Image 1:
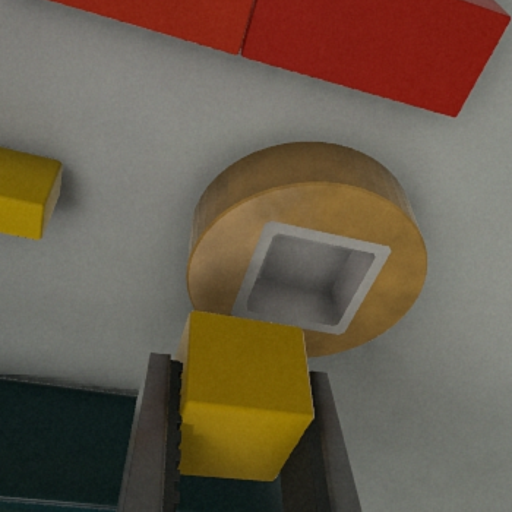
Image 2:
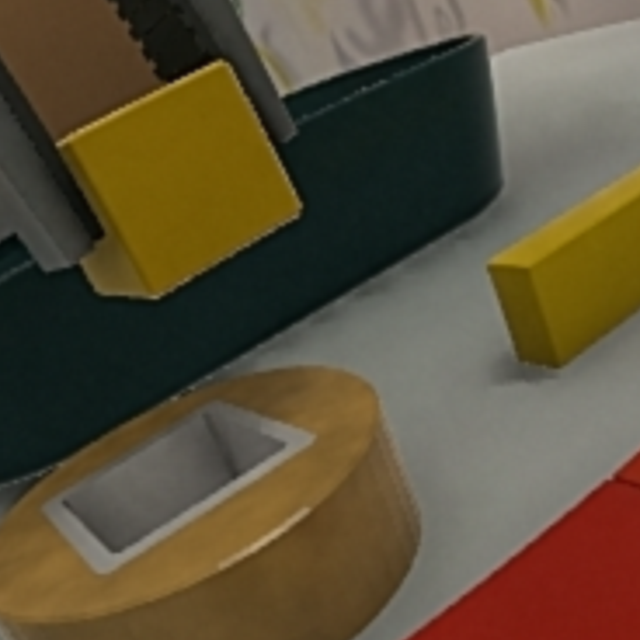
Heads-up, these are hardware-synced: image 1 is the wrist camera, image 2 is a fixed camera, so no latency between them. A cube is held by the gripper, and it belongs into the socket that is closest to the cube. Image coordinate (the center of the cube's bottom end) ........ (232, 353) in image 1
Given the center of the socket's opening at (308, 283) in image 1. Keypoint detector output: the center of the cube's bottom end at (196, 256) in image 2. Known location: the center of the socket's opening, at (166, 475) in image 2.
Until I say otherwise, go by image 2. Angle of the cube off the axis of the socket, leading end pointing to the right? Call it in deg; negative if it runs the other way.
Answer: +1
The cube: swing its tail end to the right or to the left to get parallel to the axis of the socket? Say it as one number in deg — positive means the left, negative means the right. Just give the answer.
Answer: -1
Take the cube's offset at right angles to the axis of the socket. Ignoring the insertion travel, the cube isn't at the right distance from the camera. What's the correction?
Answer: Bring it closer to the camera.
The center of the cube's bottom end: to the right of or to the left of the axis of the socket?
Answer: right
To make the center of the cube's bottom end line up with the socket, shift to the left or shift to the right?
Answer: left
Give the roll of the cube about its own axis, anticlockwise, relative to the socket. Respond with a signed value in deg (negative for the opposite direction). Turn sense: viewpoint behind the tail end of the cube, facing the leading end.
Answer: 0
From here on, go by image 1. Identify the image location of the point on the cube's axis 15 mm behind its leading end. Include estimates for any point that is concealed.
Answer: (233, 402)
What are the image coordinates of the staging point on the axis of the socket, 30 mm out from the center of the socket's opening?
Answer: (318, 362)
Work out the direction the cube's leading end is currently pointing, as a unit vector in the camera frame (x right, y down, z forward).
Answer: [-0.09, -0.66, 0.74]
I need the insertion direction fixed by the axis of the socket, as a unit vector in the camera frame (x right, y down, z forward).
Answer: [-0.07, -0.65, 0.75]
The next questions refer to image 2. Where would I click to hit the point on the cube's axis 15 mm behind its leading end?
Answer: (153, 175)
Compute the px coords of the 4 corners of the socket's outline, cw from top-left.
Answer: (59, 501), (206, 411), (291, 444), (114, 556)
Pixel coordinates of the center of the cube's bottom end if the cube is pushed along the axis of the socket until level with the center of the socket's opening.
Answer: (266, 403)
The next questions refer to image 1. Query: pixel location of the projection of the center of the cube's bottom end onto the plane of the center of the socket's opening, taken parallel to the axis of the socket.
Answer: (233, 278)
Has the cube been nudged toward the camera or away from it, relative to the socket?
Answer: Toward it
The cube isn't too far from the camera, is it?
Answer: No, it isn't.
